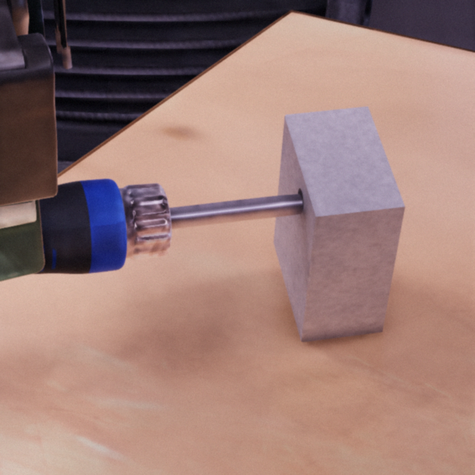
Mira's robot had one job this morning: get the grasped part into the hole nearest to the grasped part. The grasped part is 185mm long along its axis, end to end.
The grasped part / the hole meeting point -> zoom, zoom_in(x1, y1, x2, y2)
zoom_in(210, 140, 320, 250)
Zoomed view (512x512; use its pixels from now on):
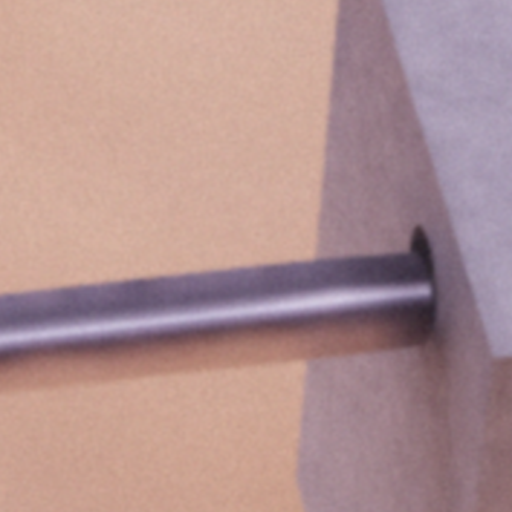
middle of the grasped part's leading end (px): (418, 299)
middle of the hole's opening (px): (423, 279)
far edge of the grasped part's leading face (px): (403, 300)
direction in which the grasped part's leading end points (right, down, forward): [0.96, -0.10, 0.26]
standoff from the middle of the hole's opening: 0.7 mm
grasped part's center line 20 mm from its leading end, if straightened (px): (176, 326)
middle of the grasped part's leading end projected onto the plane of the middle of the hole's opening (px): (426, 298)
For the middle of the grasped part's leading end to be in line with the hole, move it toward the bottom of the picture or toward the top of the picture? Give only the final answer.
up
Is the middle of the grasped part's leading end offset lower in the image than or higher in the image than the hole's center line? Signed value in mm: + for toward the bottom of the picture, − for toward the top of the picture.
+1.6
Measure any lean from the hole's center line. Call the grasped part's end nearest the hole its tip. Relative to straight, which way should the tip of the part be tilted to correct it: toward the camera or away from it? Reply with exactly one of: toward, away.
toward
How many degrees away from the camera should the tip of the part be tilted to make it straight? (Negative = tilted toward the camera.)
-6°
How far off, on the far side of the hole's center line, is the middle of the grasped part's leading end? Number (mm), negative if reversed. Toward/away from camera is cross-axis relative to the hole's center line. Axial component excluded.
-0.5
